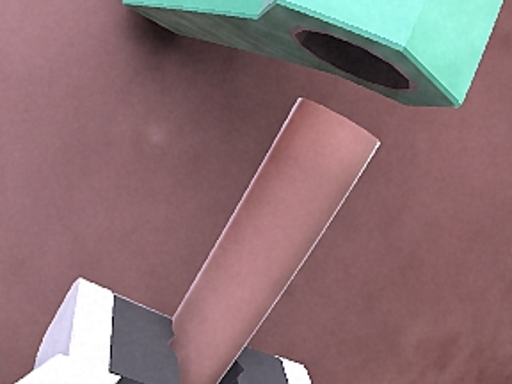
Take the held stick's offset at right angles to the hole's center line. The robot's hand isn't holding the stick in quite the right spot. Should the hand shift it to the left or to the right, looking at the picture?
It should shift it to the left.

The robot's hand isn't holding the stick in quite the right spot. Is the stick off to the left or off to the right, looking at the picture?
It's off to the right.

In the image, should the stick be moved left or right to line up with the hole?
Left

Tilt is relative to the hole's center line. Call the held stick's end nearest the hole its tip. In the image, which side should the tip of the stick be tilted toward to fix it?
Left

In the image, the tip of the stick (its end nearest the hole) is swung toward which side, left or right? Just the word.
right

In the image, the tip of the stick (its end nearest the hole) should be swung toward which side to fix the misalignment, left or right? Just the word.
left

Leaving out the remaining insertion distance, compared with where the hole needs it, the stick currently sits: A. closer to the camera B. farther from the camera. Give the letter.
A

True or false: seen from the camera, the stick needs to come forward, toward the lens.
False

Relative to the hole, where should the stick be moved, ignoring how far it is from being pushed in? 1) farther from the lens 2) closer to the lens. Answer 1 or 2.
1
